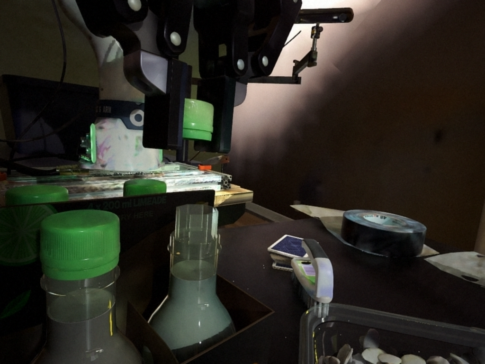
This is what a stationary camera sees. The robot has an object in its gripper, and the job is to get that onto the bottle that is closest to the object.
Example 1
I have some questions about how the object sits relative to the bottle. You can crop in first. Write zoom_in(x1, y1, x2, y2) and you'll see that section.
zoom_in(90, 40, 290, 240)
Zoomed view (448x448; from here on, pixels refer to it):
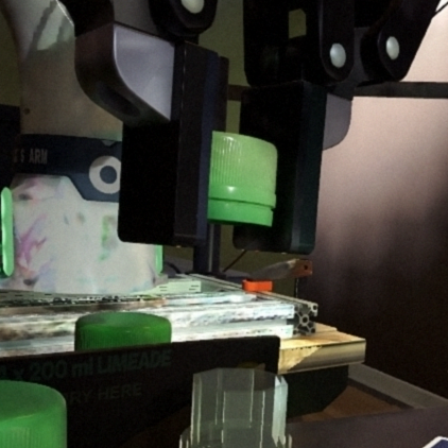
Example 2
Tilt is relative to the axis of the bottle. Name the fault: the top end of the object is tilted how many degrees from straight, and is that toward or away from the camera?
4.5 degrees away from the camera
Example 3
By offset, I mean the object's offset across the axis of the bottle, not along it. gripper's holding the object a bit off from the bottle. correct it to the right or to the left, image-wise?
to the right
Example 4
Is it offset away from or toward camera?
Away
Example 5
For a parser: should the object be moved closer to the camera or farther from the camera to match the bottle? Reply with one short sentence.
It should be moved closer to the camera.
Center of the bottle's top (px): (240, 379)
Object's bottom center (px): (215, 222)
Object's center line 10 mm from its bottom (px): (218, 176)
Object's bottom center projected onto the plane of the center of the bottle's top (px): (208, 365)
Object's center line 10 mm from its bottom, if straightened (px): (217, 176)
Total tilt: 4.5°
